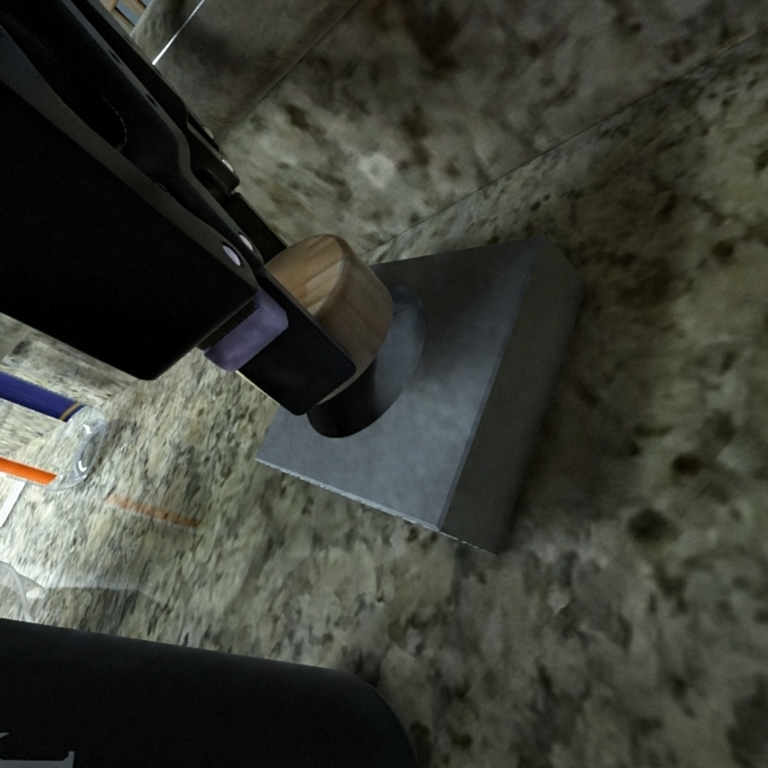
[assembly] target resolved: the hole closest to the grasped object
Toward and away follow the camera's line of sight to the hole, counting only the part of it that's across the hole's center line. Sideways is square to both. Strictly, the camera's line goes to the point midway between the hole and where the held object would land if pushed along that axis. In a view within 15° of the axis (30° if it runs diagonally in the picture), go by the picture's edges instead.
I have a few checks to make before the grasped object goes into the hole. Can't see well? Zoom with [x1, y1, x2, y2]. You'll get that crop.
[210, 150, 520, 460]
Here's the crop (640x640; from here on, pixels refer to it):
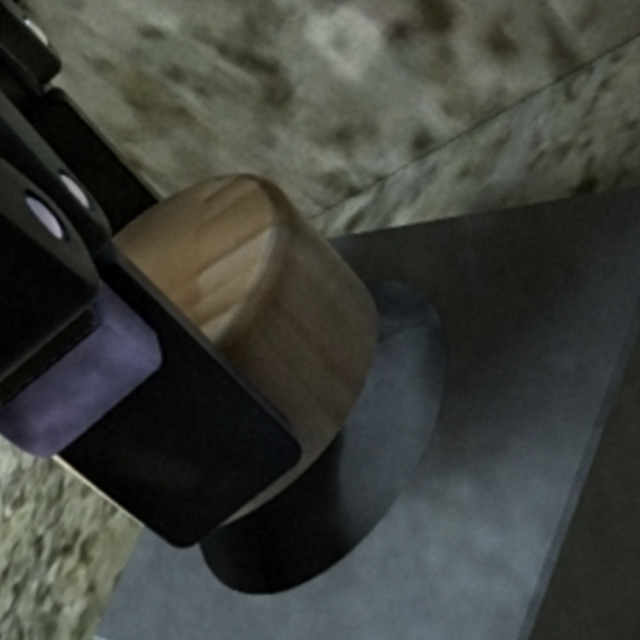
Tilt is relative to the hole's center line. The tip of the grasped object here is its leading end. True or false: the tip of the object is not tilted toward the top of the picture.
True
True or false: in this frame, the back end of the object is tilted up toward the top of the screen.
True
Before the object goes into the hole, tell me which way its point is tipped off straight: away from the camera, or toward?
Away
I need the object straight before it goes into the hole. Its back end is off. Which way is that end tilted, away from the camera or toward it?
Toward the camera.
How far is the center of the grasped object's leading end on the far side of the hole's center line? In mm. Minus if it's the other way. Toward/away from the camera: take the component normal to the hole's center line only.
5
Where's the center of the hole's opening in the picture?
(310, 431)
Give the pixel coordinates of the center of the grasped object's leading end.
(245, 397)
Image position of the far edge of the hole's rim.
(239, 386)
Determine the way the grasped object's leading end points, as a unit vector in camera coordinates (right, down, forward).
[0.56, 0.54, 0.62]
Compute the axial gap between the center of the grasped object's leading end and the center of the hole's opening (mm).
10 mm
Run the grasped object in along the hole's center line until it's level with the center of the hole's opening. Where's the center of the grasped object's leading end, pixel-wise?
(292, 426)
